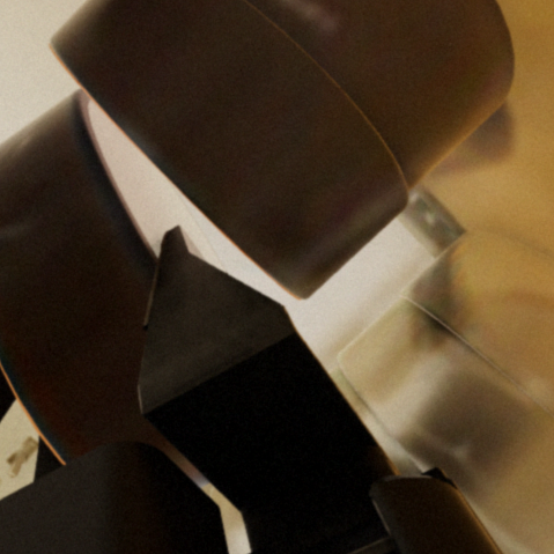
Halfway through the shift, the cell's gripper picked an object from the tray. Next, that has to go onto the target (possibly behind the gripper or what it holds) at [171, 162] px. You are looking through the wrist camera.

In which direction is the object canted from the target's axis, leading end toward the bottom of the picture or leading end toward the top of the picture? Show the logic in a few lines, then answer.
Leading end at (183, 233)
30 mm back along its center line: (118, 275)
If it were straight, that would be at (127, 288)
The difference has a component of 15.6 px toward the top of the picture
At about 2.7 px/mm, that's 15.6 / 2.7 = 5.8 mm
Its back end leans asin(5.8 / 30) = 11° that way, so its leading end points toward the bottom of the picture
=> Down

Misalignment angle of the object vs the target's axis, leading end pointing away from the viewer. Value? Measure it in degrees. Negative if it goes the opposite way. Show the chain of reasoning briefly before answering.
Leading end at (183, 233)
30 mm back along its center line: (118, 275)
If it were straight, that would be at (127, 288)
The difference has a component of 0.0 px away from the viewer
At about 0.9 px/mm, that's 0.0 / 0.9 = 0.0 mm
Its back end leans asin(0.0 / 30) = 0° that way
=> 0

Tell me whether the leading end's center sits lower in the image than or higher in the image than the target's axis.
Lower
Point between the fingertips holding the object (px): (117, 283)
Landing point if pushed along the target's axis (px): (212, 206)
